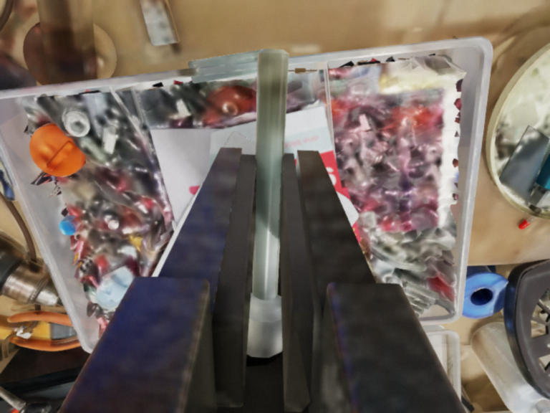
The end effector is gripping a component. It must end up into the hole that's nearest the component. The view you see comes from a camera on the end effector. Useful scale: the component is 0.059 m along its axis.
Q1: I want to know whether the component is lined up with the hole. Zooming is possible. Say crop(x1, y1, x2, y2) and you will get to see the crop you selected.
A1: crop(110, 83, 440, 413)
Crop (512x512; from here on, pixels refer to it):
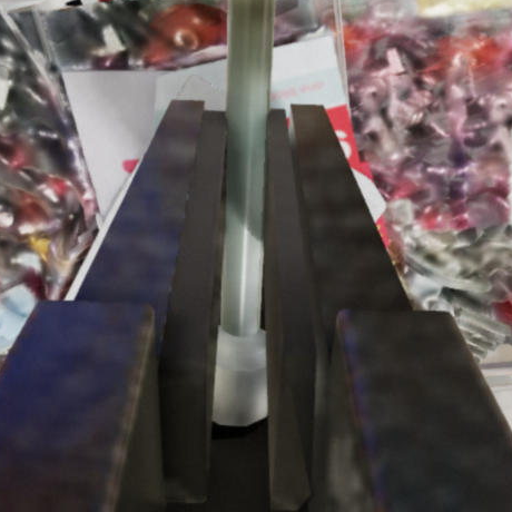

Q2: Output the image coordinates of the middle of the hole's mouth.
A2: (227, 404)

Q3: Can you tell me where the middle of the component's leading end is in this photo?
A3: (233, 408)

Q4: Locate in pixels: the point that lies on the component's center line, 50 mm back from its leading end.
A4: (257, 33)

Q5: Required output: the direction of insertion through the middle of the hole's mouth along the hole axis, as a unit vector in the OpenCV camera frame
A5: [0.08, 0.90, 0.42]

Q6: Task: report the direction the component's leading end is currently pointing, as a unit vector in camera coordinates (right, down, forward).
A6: [-0.07, 0.94, 0.34]

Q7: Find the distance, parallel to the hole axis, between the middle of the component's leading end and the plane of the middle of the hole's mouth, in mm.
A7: 6.0 mm

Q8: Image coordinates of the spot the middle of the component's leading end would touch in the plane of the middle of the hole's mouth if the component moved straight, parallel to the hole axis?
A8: (237, 439)

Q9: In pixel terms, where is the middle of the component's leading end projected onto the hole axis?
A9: (223, 374)

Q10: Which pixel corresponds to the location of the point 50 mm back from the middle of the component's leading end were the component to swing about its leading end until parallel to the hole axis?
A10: (184, 40)

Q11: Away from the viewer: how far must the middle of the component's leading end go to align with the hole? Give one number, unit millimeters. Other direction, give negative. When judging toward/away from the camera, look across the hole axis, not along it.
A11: 7.0

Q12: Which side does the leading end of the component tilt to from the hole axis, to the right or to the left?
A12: left

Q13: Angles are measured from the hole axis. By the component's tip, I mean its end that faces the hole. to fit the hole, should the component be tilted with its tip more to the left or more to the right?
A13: right

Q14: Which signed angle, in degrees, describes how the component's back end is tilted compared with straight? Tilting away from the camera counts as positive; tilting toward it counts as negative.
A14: +4°

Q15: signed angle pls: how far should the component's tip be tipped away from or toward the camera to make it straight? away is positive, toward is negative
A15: +4°
